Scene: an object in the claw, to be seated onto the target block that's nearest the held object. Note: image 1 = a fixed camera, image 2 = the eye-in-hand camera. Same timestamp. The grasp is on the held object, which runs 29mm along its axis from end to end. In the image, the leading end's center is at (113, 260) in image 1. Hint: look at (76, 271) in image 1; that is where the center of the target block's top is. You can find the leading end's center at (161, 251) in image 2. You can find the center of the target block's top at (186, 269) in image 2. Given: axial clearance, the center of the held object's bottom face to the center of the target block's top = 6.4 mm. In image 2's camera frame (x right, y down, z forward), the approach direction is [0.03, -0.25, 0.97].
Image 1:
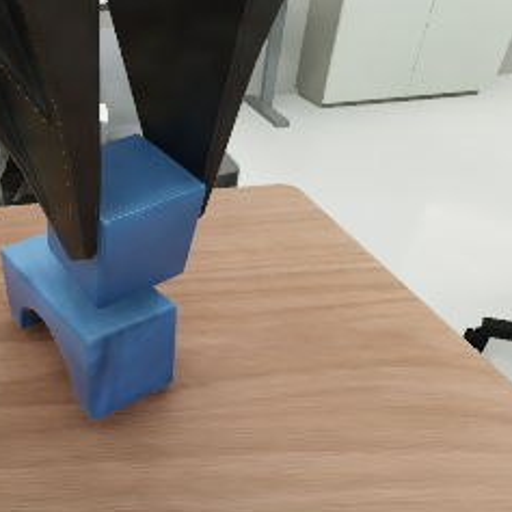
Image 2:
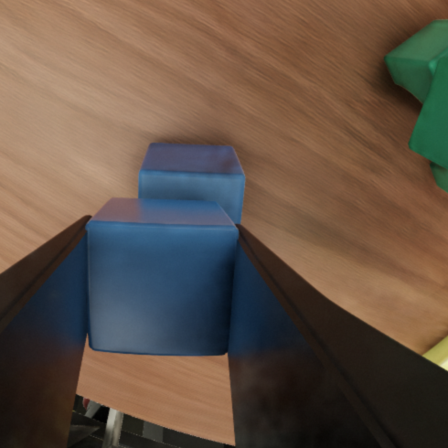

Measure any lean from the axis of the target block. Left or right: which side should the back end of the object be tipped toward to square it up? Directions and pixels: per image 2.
Left
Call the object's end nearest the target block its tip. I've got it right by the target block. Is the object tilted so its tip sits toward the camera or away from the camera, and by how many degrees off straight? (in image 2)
Tip away from the camera, 14°
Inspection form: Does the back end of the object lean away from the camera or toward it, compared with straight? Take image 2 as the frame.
The back end leans 14° toward the camera.
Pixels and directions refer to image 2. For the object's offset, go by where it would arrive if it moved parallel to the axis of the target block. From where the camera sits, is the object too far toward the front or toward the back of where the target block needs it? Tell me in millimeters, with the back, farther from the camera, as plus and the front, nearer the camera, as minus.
-9.8 mm
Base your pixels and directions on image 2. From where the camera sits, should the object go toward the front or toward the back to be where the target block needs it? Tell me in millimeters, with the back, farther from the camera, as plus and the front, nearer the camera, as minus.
+9.8 mm
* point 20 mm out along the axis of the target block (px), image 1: (71, 211)
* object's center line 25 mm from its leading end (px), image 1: (121, 187)
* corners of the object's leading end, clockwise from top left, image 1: (46, 247), (127, 216), (186, 273), (97, 312)
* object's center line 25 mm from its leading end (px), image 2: (160, 287)
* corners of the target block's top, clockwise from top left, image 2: (137, 170), (247, 175), (224, 342), (138, 338)
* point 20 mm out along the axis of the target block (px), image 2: (186, 314)
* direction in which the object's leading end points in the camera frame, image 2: [-0.02, 0.00, 1.00]
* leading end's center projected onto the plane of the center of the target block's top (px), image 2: (163, 239)
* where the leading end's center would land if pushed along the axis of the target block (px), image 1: (114, 278)
